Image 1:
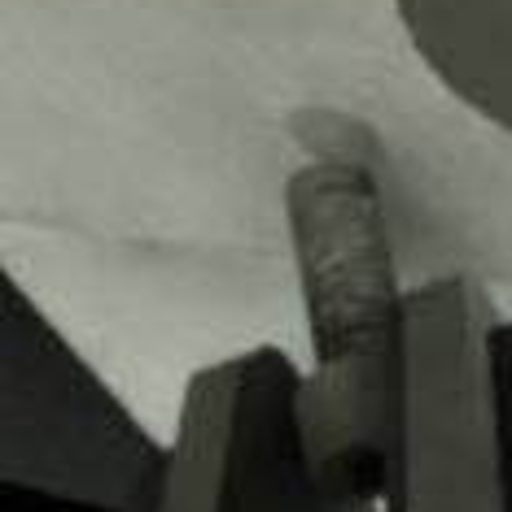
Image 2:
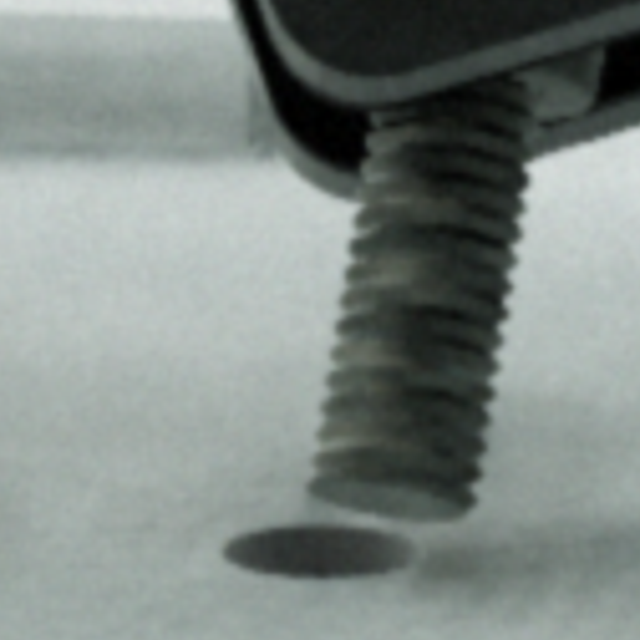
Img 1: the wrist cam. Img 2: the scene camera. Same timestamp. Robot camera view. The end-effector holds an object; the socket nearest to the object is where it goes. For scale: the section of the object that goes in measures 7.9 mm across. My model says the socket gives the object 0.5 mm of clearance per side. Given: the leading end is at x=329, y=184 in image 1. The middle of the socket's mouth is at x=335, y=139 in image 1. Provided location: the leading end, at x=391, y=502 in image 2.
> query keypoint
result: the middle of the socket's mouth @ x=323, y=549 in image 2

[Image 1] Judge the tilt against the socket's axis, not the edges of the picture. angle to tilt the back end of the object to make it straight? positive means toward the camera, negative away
-10°
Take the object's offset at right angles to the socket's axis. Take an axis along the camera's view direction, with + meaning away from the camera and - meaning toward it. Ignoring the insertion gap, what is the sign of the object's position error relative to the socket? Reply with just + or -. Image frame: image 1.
+
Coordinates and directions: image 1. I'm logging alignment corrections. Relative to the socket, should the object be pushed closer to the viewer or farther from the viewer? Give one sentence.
It should be pushed closer to the viewer.
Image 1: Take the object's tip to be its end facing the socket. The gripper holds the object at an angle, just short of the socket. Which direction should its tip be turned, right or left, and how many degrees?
Right, 27 degrees
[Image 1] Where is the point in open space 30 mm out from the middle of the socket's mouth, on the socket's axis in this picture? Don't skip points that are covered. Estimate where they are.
x=213, y=443
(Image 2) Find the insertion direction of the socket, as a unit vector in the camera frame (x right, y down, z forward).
[-0.01, 0.94, 0.34]
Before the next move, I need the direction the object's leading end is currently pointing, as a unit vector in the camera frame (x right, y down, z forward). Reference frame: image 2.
[-0.16, 0.98, -0.13]
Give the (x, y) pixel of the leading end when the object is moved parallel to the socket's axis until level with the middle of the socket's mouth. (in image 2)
x=391, y=557
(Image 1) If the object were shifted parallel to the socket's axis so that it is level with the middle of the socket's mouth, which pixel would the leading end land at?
x=338, y=161
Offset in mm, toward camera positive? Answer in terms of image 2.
1 mm
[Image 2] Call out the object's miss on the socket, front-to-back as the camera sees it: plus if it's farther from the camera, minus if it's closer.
-1 mm
